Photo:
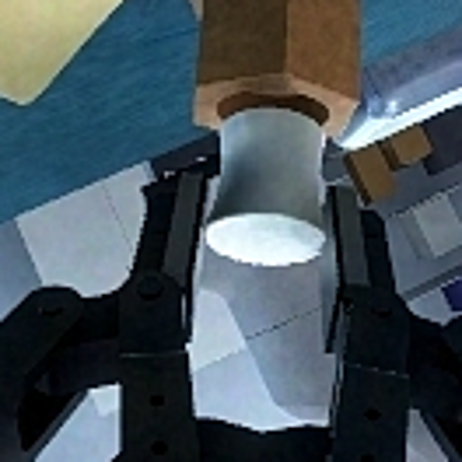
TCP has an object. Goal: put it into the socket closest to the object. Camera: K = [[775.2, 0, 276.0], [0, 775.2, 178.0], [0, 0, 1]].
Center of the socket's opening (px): [272, 113]
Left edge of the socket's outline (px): [215, 110]
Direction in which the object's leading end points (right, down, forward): [0.05, -0.88, 0.48]
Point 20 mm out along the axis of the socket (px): [269, 181]
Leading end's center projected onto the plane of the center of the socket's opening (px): [274, 106]
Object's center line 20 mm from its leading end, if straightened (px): [268, 208]
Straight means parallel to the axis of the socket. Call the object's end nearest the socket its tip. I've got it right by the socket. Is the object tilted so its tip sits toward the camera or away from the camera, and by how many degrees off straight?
Tip away from the camera, 10°
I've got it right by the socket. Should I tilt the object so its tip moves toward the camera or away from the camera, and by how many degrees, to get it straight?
Tip toward the camera, 10°
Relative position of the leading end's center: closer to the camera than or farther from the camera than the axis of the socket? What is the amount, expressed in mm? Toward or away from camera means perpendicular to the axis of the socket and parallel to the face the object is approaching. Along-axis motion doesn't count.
Hard to tell from this view: probably between 13.0 mm closer and 2.0 mm closer. A closer look or another angle would help.
